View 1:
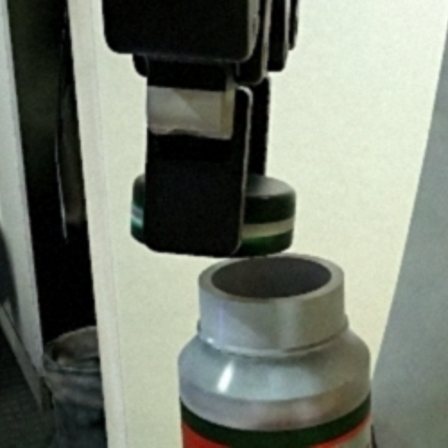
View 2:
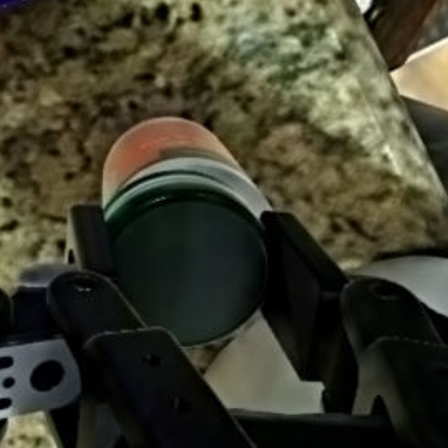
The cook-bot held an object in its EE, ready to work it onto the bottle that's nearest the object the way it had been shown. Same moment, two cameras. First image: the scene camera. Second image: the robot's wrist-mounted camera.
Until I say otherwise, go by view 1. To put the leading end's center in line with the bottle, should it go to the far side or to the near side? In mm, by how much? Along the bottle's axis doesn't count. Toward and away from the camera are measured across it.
far side, 7.3 mm

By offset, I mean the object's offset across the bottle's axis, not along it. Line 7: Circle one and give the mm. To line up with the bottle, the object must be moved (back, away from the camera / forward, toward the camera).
Back, away from the camera, 7.3 mm

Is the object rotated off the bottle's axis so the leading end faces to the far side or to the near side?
near side

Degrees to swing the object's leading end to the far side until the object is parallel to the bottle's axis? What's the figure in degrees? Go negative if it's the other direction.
4

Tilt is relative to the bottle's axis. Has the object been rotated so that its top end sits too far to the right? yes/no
yes

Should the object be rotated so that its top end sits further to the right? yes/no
no

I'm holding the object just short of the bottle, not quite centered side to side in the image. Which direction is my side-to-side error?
Leftward.

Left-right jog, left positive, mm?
-14.4 mm
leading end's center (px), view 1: (211, 237)
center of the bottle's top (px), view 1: (271, 276)
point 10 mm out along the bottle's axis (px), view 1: (269, 239)
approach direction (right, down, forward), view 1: [0.03, 0.97, 0.26]
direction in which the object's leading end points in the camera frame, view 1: [-0.08, 0.98, 0.18]
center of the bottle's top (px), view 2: (201, 278)
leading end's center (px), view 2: (173, 246)
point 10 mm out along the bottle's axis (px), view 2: (206, 294)
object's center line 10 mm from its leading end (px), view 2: (181, 266)
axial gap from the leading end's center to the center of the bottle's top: 13.5 mm
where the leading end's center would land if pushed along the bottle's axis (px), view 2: (168, 228)
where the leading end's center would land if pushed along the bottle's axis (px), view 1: (214, 289)
